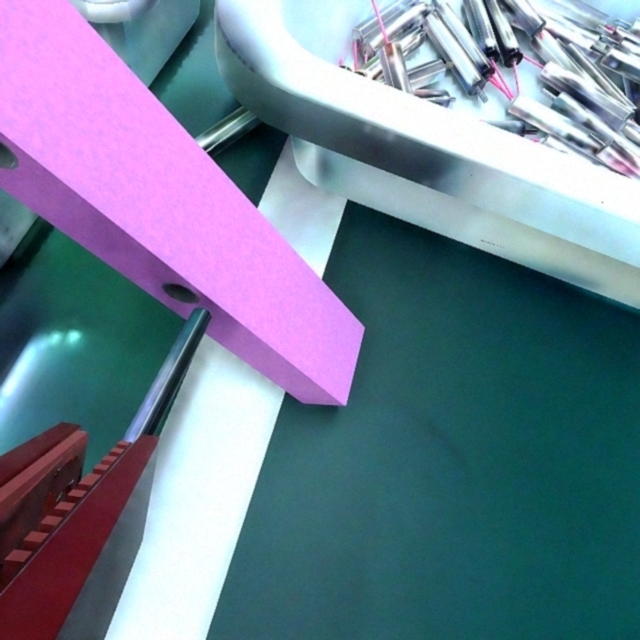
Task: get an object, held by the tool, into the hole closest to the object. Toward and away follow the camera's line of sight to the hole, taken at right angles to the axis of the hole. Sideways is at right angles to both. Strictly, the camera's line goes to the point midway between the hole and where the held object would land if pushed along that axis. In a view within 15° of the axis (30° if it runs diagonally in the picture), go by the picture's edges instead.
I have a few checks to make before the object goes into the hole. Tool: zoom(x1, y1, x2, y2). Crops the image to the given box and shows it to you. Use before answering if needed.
zoom(150, 250, 300, 400)
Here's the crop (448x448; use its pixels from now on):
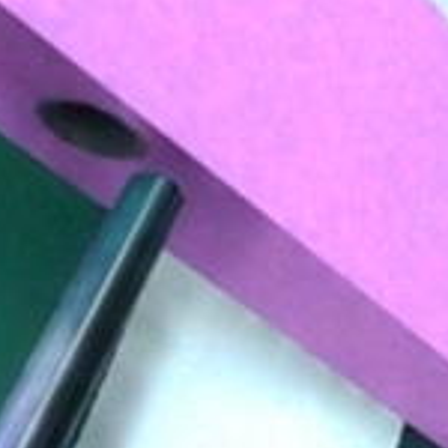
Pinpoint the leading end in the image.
(160, 184)
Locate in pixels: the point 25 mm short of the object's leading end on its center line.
(42, 413)
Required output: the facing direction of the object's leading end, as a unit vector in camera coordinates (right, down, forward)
[0.22, -0.74, 0.63]
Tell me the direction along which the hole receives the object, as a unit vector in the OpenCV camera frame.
[0.25, -0.86, 0.44]
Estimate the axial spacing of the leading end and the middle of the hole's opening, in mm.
3 mm
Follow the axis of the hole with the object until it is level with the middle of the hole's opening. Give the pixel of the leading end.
(173, 154)
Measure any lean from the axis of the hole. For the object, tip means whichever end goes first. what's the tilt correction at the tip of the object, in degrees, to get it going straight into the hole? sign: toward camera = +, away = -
+13°
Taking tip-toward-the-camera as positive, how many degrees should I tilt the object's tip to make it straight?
13 degrees
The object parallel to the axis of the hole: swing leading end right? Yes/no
no
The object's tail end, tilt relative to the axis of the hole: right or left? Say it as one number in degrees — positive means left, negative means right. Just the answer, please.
4
